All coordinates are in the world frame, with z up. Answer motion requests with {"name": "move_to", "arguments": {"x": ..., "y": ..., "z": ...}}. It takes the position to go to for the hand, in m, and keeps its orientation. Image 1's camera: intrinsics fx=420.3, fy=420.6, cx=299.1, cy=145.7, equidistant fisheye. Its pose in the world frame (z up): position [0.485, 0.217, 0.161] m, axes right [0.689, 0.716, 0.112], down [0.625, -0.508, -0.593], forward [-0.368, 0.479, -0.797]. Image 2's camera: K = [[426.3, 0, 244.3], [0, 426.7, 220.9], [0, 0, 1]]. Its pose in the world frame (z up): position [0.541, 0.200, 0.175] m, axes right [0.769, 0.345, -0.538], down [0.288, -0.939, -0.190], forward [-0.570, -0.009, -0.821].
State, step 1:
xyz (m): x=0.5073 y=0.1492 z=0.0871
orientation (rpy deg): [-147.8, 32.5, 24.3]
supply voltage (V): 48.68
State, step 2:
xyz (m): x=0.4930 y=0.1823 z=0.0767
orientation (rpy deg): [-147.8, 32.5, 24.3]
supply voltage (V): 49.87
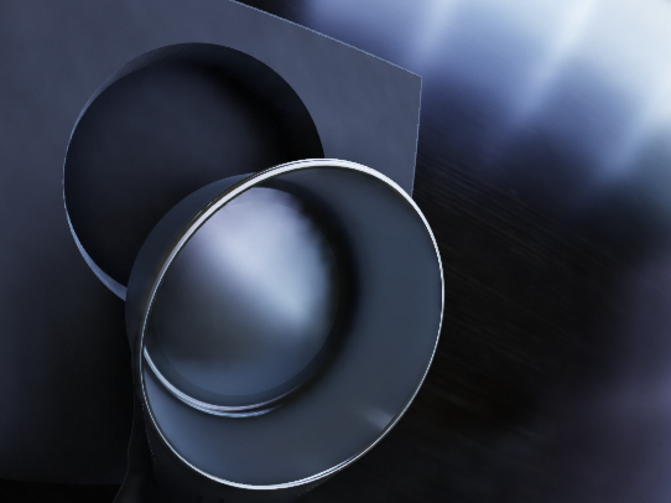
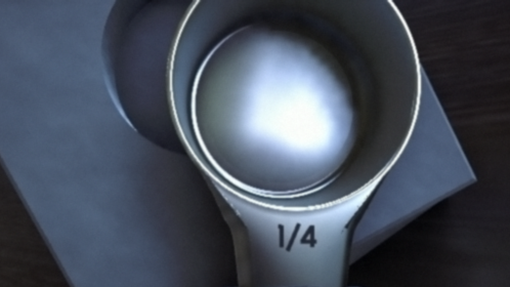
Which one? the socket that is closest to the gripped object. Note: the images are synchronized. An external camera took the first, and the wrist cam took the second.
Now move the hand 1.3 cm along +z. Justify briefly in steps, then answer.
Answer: Now at x=0.4930 y=0.1823 z=0.0767
Move by x=0.0000 y=0.0000 z=0.0130
x: 0.4930 + 0.0000 = 0.4930
y: 0.1823 + 0.0000 = 0.1823
z: 0.0767 + 0.0130 = 0.0897
Answer: {"name": "move_to", "arguments": {"x": 0.4930, "y": 0.1823, "z": 0.0897}}
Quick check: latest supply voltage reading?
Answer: 49.87 V
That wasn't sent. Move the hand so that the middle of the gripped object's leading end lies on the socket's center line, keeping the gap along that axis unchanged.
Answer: {"name": "move_to", "arguments": {"x": 0.4730, "y": 0.1885, "z": 0.0932}}
